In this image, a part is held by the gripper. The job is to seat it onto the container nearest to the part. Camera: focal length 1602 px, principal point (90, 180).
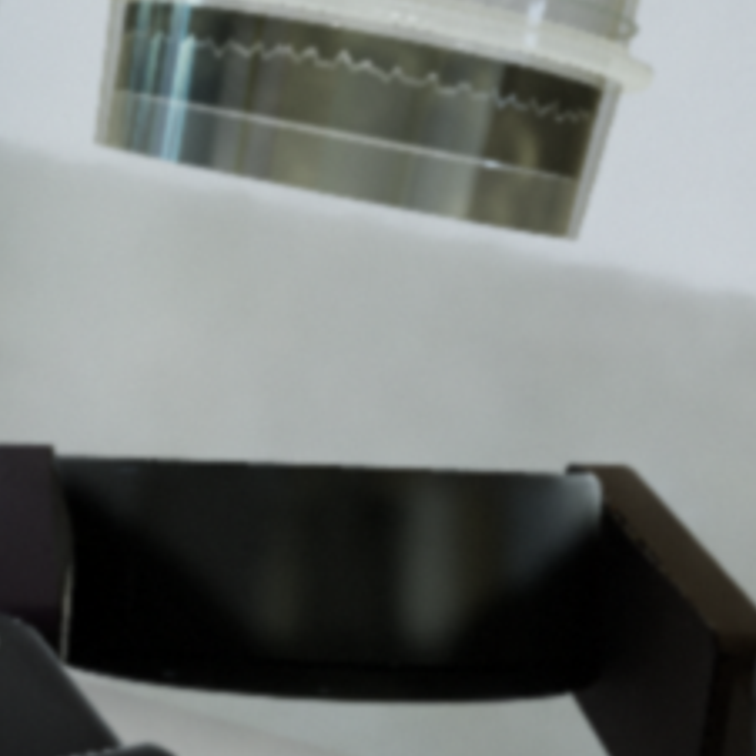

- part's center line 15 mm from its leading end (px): (313, 617)
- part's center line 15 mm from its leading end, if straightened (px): (286, 608)
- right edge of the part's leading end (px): (595, 474)
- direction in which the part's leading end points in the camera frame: [0.04, -0.98, 0.17]
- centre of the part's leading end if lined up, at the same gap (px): (276, 455)
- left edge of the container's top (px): (94, 143)
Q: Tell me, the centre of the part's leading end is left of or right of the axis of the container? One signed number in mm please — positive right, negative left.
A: 4.0
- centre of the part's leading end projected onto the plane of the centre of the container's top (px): (369, 198)
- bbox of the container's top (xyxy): [93, 143, 578, 240]
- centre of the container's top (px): (330, 190)
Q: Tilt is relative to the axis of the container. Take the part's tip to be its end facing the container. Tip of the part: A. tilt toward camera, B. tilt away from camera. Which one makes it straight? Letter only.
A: A
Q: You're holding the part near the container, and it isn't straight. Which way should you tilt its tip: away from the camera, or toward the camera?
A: toward
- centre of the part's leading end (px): (315, 464)
